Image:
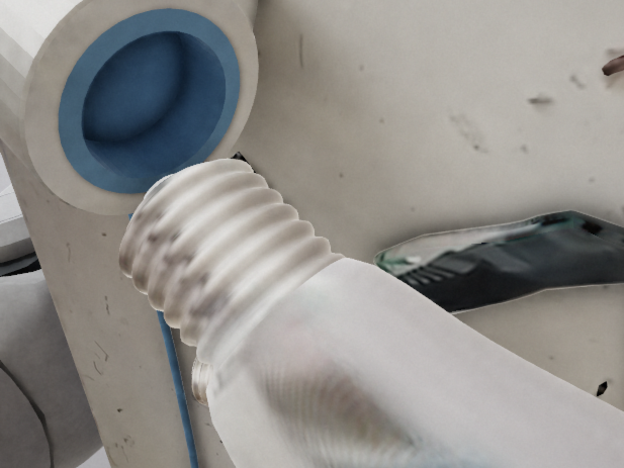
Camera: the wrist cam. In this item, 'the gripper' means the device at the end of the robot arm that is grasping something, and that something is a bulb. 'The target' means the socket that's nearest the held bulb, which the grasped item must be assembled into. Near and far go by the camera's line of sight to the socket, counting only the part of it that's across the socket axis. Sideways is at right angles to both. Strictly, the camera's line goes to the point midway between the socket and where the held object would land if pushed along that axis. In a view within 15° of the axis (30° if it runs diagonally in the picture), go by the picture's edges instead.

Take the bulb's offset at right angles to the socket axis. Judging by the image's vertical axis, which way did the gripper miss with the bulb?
Down

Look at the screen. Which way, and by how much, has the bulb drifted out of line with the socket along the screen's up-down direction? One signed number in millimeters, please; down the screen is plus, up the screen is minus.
+10.4 mm

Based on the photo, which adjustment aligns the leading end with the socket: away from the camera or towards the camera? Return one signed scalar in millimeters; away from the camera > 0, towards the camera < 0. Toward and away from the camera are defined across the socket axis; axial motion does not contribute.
0.0

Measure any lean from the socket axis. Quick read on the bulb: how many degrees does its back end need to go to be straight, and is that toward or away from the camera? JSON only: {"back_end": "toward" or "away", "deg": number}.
{"back_end": "toward", "deg": 9.1}

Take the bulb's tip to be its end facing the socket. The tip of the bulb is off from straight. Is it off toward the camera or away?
toward

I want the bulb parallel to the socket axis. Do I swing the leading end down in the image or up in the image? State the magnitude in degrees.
3.8° down

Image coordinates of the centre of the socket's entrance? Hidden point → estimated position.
(161, 110)

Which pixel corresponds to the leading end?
(162, 190)

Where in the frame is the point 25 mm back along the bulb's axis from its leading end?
(258, 293)

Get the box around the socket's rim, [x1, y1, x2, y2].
[81, 31, 225, 178]

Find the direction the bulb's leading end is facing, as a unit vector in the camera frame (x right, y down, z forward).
[-0.70, -0.68, 0.23]

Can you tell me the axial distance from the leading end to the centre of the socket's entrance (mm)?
12.7

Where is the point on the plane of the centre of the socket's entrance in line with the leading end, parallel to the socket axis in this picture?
(121, 151)

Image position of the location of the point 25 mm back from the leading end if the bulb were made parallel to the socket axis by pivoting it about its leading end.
(259, 281)

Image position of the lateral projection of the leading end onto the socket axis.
(204, 146)
